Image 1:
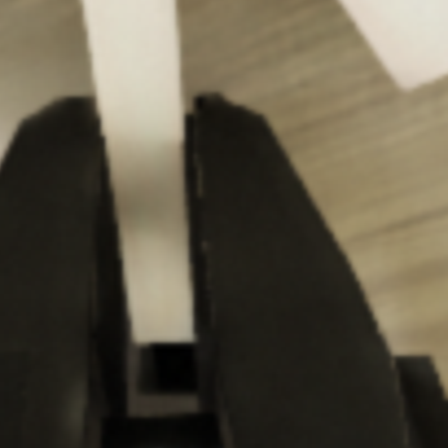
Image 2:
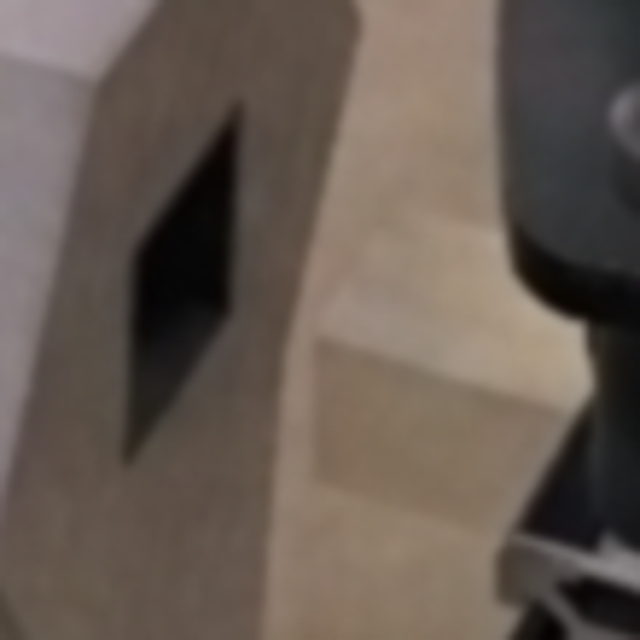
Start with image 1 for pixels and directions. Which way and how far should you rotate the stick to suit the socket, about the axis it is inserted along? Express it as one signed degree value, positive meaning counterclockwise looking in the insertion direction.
-4°
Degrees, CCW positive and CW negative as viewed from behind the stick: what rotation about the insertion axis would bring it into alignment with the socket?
-4°
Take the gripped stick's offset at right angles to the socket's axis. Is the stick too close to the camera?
No.
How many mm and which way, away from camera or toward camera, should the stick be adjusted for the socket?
3 mm toward the camera.
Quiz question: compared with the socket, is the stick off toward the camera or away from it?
Away from it
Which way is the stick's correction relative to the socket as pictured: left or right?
Right
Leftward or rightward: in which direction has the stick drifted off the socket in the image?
Leftward
